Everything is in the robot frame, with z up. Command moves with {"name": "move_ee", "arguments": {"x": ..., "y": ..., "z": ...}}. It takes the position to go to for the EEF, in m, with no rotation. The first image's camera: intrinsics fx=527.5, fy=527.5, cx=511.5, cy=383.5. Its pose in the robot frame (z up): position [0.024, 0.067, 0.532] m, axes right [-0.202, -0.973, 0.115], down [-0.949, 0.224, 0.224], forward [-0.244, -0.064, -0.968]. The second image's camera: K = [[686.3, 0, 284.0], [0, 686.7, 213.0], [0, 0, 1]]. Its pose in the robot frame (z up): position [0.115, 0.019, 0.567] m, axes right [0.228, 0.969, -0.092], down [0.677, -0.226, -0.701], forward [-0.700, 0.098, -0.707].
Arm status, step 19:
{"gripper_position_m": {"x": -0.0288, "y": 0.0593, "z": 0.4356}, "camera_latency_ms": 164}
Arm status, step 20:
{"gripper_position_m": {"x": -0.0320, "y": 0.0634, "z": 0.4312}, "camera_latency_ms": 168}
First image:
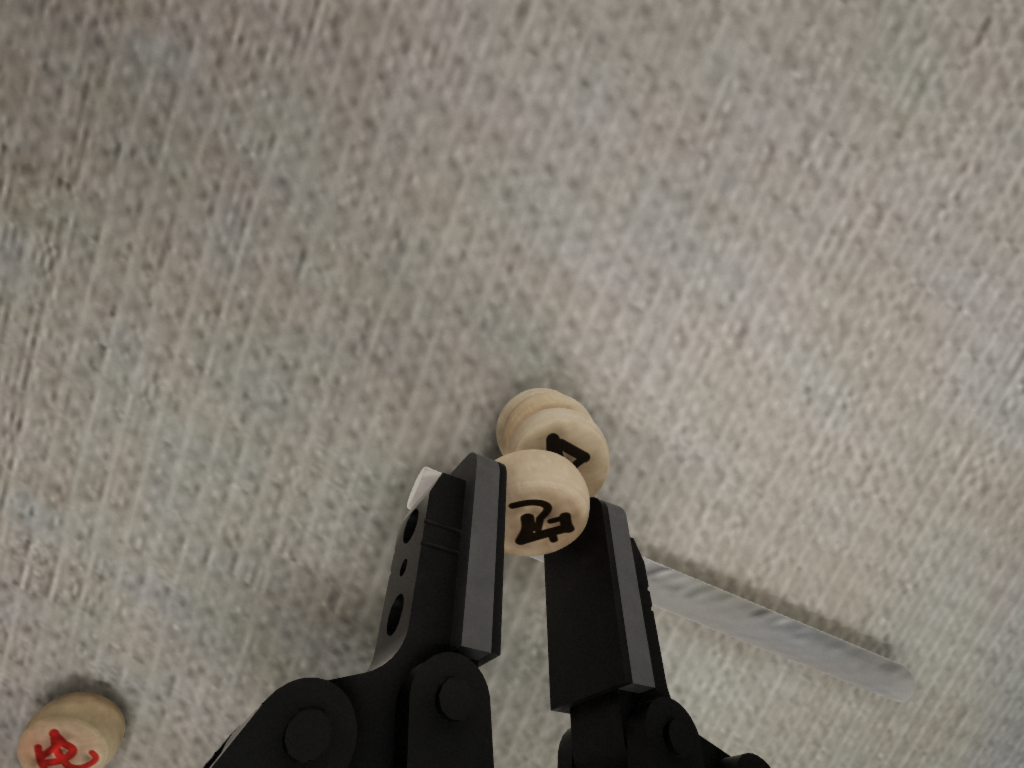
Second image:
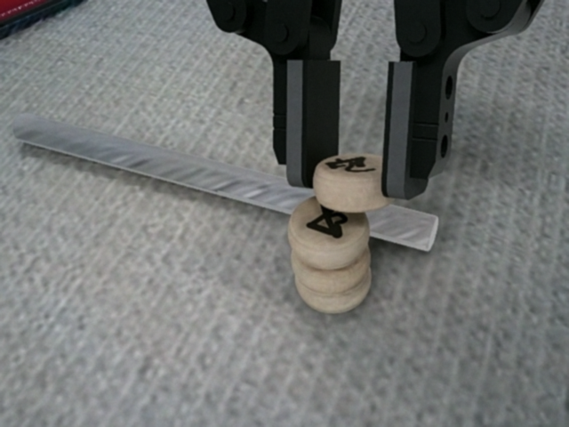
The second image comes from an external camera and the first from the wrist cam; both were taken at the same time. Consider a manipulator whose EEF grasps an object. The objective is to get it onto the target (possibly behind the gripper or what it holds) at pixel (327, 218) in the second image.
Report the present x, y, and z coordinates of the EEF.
{"x": -0.0320, "y": 0.0634, "z": 0.4312}

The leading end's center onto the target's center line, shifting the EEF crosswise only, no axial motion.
{"name": "move_ee", "arguments": {"x": -0.0324, "y": 0.0544, "z": 0.4312}}
